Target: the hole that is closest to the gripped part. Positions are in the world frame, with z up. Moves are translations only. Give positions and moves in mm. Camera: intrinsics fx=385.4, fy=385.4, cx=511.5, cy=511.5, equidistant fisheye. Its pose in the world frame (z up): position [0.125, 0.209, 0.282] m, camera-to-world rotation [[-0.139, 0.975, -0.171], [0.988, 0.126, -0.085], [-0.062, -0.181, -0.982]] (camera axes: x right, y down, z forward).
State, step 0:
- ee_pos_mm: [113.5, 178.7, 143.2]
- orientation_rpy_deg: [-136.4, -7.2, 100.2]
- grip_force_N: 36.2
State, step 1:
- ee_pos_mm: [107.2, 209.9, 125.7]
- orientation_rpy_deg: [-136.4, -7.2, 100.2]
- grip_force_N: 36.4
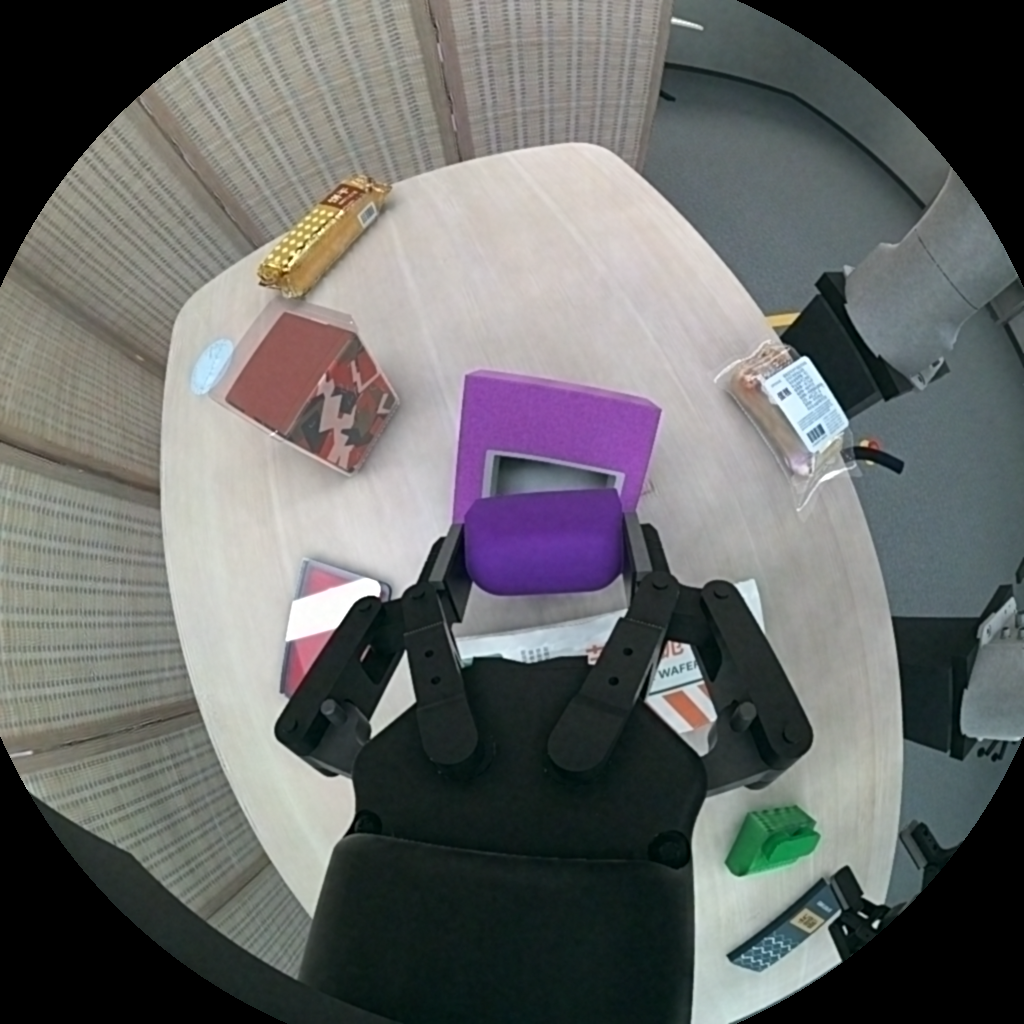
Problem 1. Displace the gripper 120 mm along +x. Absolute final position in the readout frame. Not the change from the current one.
[227.2, 209.9, 125.7]
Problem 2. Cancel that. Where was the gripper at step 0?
[113.5, 178.7, 143.2]
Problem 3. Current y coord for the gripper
209.9
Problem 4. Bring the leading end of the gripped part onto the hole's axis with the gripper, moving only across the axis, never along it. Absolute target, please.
[107.6, 209.6, 125.4]
